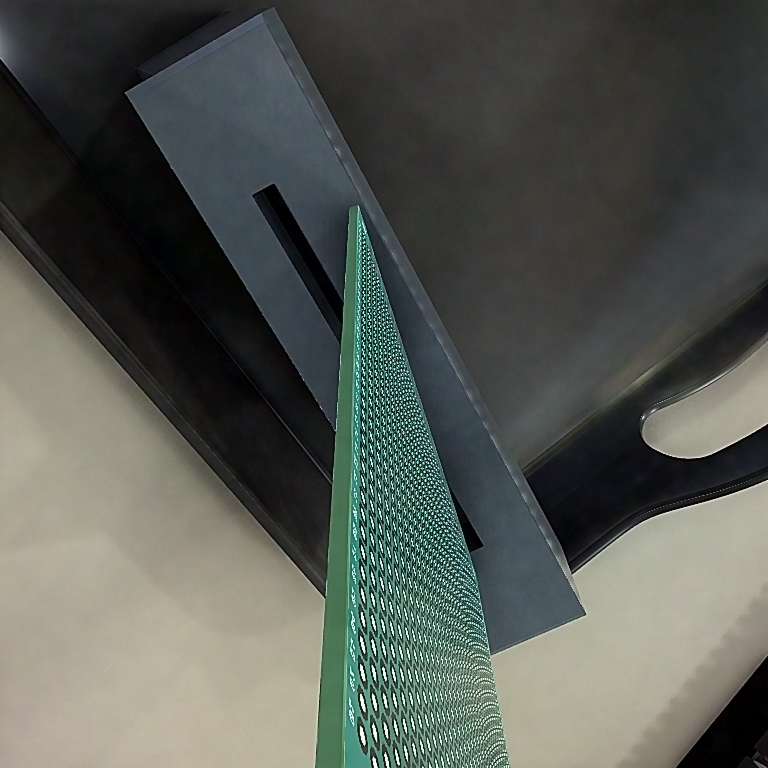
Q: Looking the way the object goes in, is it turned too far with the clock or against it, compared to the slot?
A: With it
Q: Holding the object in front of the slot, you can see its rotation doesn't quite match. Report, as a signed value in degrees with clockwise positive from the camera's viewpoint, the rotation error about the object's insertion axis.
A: +11 degrees
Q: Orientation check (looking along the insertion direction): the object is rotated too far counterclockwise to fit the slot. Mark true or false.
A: False
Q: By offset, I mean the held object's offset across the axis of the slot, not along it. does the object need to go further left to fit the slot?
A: yes
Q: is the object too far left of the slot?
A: no
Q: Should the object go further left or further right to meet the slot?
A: left
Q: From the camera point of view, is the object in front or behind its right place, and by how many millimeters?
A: Behind, 5 mm
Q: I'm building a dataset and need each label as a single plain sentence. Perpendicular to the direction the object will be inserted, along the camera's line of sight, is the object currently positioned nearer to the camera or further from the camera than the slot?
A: It is positioned further from the camera.
